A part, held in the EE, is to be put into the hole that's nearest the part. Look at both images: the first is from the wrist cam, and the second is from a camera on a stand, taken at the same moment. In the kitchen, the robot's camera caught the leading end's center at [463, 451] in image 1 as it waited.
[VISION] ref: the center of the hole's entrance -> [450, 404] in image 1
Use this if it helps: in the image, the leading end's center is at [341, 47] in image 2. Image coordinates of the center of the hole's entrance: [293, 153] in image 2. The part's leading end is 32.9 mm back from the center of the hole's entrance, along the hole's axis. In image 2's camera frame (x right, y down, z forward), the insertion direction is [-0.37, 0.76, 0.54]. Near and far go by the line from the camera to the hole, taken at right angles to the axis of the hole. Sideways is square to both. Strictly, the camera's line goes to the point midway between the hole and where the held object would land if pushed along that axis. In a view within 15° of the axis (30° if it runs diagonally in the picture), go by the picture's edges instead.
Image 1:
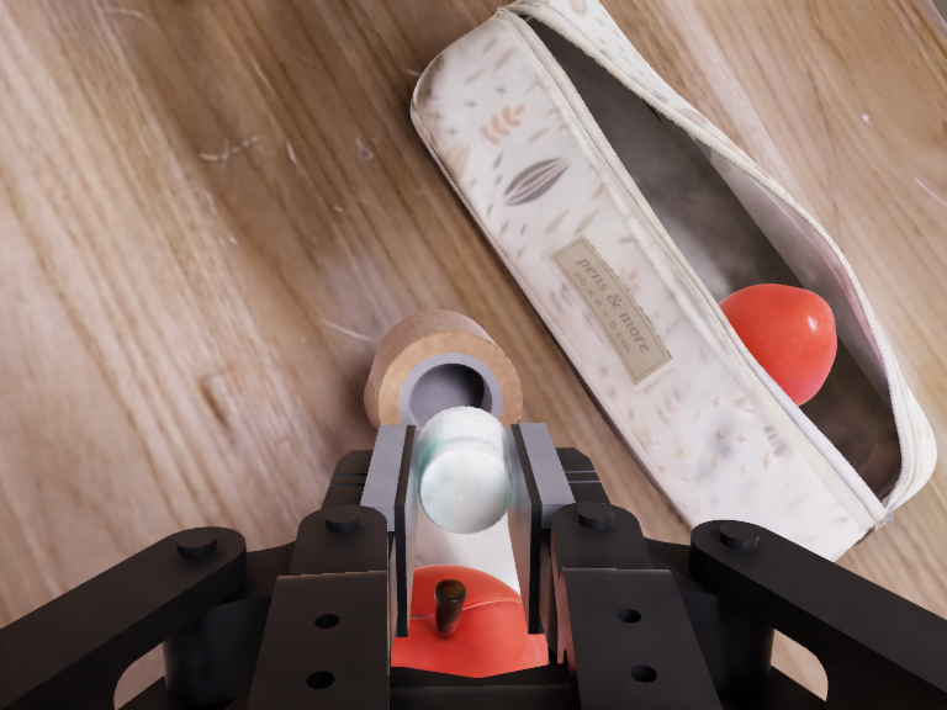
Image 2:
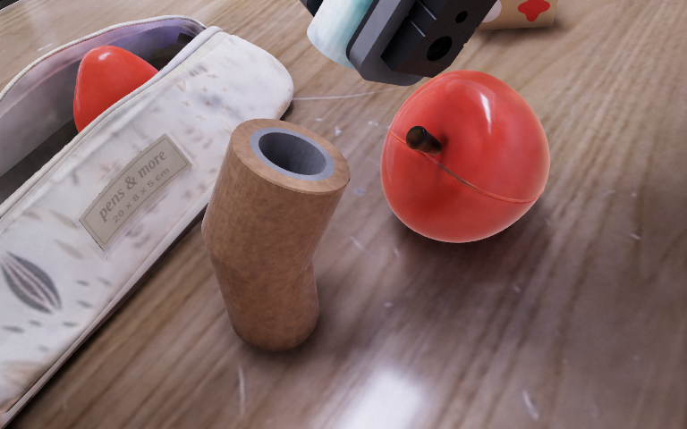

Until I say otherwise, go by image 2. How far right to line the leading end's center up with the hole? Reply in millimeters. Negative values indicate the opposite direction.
-1.2
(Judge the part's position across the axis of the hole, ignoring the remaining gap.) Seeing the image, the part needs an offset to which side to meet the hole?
The left
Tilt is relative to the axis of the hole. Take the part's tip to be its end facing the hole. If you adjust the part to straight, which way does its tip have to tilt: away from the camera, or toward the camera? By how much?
Toward the camera, 3.9 degrees
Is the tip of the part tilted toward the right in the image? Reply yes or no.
no
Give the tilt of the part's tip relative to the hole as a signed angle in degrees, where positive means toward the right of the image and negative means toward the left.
-5.5°
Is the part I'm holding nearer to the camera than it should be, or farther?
It's nearer than it should be.
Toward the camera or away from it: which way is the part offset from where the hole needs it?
Toward
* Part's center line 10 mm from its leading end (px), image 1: [464, 471]
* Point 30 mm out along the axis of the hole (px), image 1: [468, 445]
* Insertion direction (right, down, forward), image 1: [-0.15, -0.21, 0.97]
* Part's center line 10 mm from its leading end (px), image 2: [360, 11]
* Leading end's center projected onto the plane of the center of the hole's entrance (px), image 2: [296, 156]
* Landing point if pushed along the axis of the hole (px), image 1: [444, 405]
